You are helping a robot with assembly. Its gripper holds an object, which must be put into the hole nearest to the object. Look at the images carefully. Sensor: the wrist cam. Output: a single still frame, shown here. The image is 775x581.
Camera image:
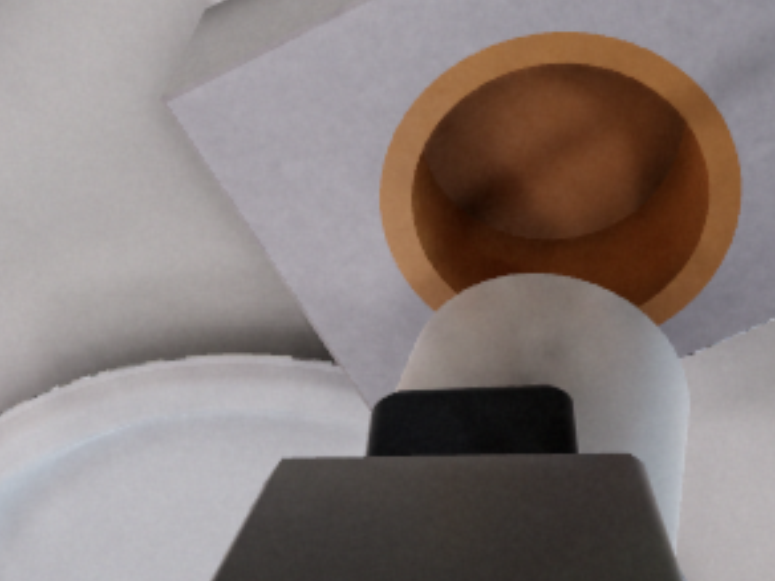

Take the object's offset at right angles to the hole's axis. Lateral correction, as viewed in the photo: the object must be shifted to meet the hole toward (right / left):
Right

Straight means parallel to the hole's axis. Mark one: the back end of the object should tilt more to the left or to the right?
right

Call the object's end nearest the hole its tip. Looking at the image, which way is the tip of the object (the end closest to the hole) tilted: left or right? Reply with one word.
right

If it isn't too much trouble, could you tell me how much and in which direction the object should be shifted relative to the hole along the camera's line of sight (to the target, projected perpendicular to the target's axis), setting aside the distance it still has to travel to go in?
18.6 mm toward the camera

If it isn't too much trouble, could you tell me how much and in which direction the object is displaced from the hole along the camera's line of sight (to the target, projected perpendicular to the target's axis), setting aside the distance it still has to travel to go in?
18.6 mm away from the camera

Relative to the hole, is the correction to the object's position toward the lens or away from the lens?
Toward the lens
